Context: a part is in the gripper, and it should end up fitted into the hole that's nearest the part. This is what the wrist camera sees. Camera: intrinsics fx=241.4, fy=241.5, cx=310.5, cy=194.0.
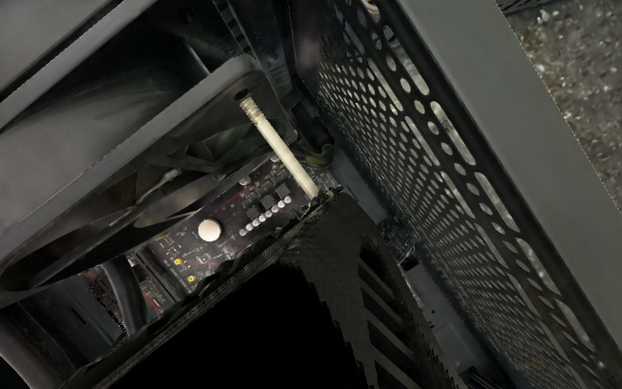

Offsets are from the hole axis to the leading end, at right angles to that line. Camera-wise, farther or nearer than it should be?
Farther
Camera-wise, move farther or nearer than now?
Nearer
